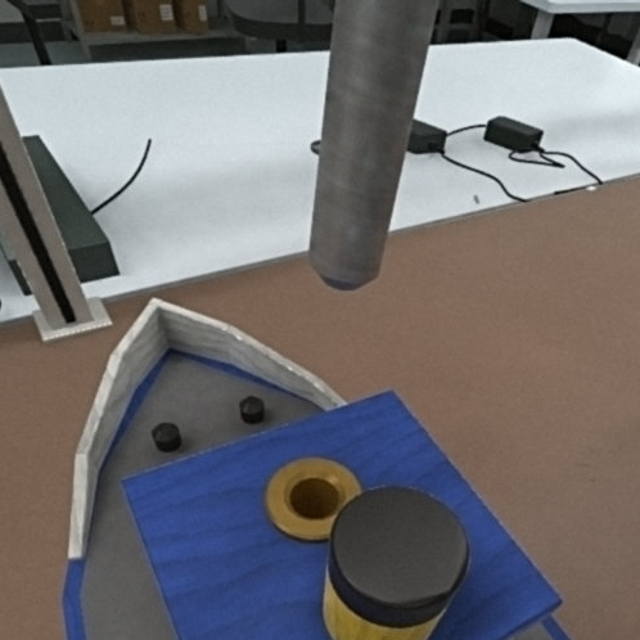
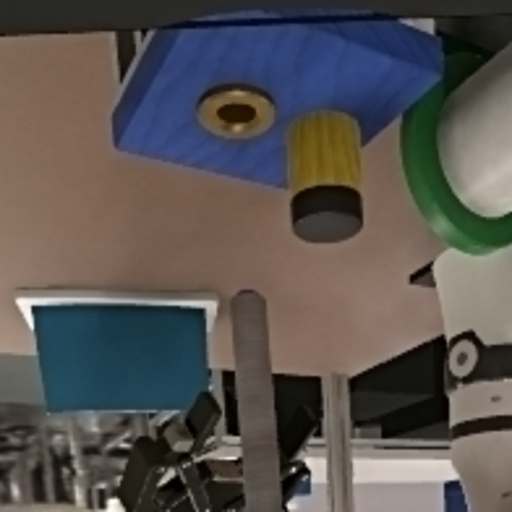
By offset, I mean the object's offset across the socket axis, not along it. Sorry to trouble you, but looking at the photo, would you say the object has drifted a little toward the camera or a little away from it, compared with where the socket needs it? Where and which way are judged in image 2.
toward
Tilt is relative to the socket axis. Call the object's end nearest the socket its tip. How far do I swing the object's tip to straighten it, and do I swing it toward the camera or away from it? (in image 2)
8°, toward the camera
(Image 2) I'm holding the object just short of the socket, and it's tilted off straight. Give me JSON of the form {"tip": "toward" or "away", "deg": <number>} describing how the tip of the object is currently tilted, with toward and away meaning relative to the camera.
{"tip": "away", "deg": 8}
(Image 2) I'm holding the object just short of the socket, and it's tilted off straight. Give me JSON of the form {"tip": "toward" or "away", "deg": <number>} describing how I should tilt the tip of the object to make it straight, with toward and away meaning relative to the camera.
{"tip": "toward", "deg": 8}
